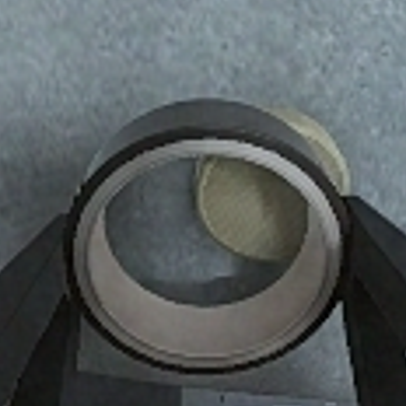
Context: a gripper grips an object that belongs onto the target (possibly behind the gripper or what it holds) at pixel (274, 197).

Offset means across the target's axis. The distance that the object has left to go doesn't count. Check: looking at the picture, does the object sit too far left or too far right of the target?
Too far left
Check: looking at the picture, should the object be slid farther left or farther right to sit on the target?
Farther right
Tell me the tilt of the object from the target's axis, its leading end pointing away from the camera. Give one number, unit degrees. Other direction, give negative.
1.2
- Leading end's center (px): (206, 221)
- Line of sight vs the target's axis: 26.0 deg
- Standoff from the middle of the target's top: 9.5 mm
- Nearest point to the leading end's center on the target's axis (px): (280, 217)
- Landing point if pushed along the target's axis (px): (205, 200)
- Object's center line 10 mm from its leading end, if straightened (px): (207, 246)
